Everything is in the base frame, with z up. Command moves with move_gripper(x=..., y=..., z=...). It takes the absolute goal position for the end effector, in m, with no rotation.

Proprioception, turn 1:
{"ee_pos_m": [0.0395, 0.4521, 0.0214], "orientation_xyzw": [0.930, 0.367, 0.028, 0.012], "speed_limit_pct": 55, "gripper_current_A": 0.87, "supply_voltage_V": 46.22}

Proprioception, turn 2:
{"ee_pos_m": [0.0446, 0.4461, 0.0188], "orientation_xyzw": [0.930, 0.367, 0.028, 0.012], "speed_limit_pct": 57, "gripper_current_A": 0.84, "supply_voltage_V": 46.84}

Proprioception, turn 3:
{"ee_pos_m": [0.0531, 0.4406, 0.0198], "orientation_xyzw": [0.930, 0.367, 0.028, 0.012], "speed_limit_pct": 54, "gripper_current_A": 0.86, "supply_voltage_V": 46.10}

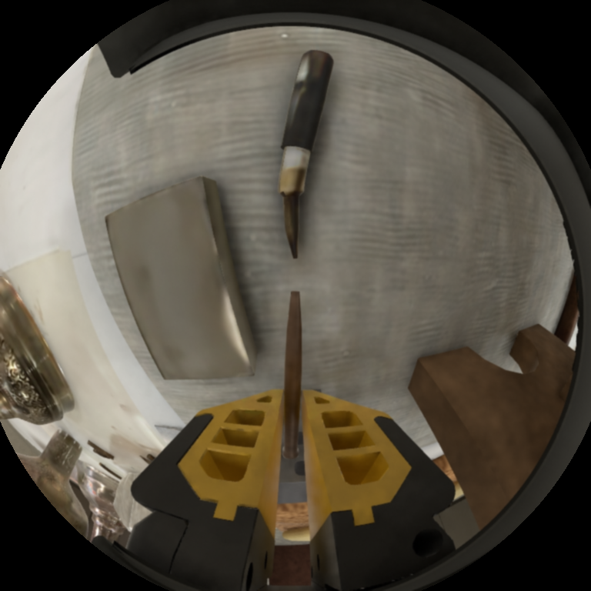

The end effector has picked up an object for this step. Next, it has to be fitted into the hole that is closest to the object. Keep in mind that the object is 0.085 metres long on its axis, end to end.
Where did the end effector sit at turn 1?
[0.0395, 0.4521, 0.0214]
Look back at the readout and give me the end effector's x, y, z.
[0.0531, 0.4406, 0.0198]
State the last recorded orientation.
[0.930, 0.367, 0.028, 0.012]
